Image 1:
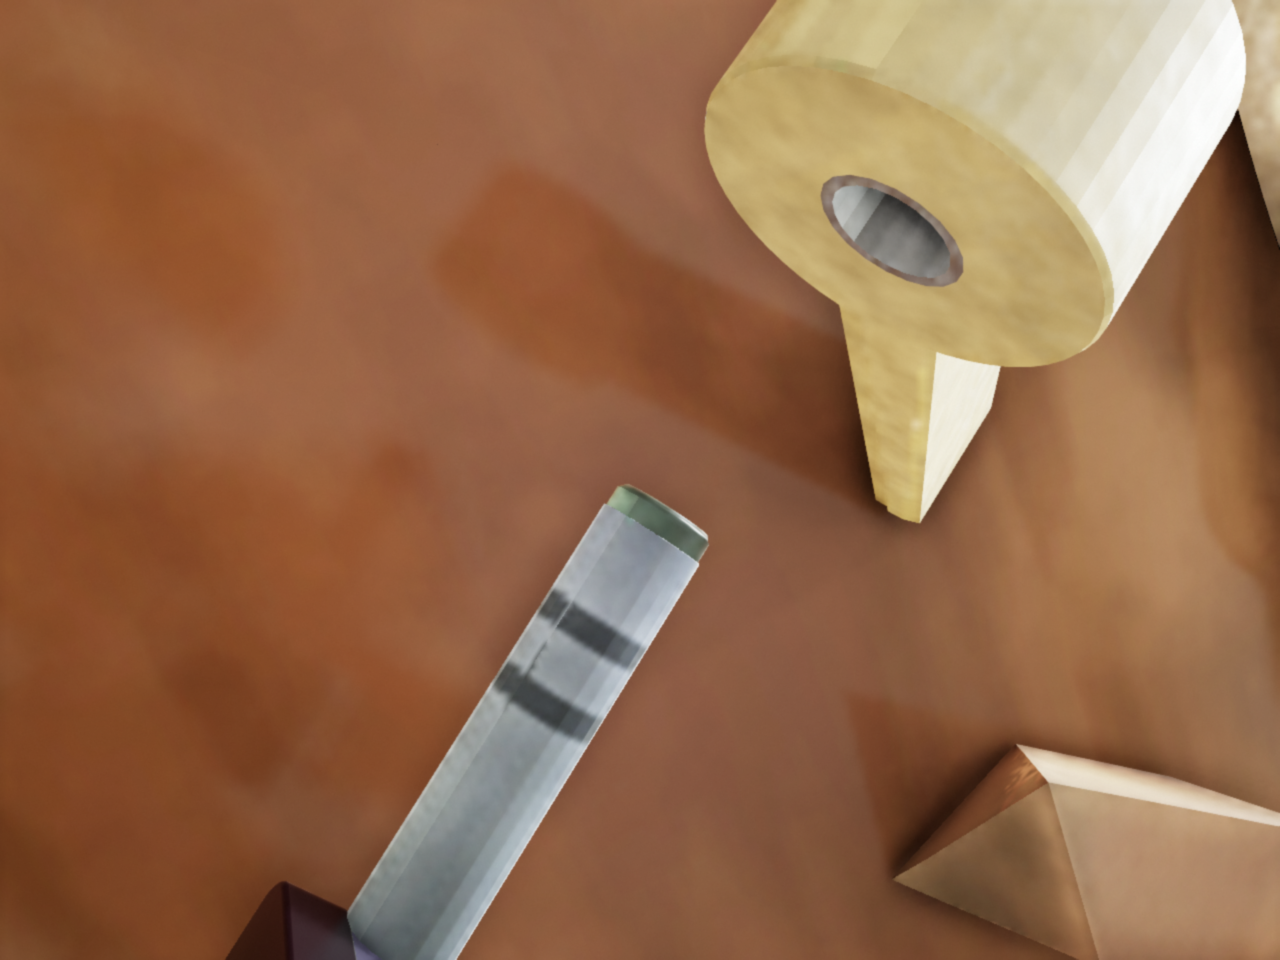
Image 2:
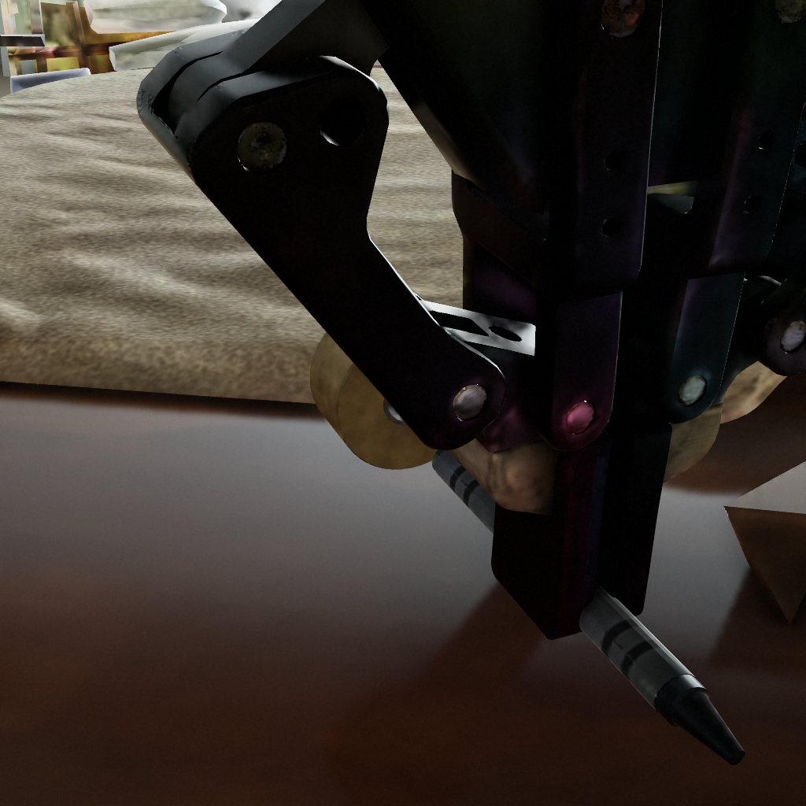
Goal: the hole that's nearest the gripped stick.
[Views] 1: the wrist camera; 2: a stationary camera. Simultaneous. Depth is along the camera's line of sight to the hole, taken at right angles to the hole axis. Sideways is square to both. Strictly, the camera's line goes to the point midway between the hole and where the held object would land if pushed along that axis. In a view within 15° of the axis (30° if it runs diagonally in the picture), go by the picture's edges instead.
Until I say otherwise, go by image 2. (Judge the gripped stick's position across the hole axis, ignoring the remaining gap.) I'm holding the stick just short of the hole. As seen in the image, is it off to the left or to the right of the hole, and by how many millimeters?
To the left, 2 mm
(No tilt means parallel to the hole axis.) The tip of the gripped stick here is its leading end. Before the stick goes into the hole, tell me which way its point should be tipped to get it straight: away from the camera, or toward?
Away
